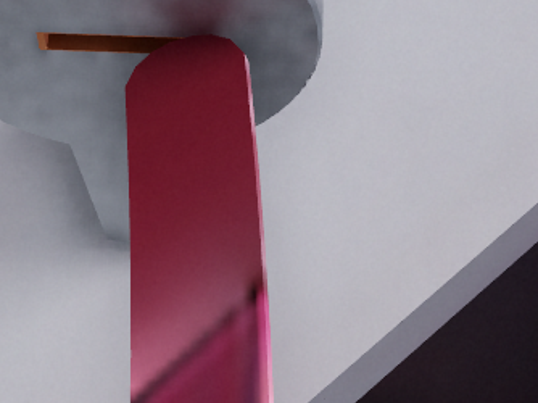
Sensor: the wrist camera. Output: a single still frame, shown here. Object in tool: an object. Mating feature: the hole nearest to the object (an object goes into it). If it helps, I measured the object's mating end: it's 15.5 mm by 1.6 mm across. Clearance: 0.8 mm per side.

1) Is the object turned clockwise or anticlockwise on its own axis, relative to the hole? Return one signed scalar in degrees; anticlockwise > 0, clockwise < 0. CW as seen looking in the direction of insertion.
19

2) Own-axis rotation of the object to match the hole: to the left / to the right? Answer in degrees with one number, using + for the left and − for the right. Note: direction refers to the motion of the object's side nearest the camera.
-19
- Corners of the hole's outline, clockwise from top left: [43, 33], [184, 38], [184, 54], [46, 49]

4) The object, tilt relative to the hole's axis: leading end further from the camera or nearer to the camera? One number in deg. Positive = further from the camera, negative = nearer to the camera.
1

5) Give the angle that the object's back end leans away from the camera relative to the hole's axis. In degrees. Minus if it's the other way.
-1

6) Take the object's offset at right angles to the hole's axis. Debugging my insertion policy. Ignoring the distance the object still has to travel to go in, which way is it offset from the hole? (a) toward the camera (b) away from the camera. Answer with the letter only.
a

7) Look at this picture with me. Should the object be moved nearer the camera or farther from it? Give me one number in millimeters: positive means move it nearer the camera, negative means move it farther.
-2 mm
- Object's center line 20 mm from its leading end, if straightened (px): [177, 184]
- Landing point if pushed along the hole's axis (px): [188, 38]
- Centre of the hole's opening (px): [114, 43]
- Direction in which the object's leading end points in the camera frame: [0.01, -0.90, 0.44]

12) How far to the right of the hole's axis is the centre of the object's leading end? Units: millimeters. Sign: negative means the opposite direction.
9

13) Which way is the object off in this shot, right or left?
It's off to the right.

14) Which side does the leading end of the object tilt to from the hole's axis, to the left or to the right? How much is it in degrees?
3° left

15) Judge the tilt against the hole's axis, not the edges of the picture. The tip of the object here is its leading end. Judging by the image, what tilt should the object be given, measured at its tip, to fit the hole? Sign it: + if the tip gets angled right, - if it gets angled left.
3°
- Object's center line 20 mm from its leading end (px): [188, 184]
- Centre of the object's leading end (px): [188, 40]
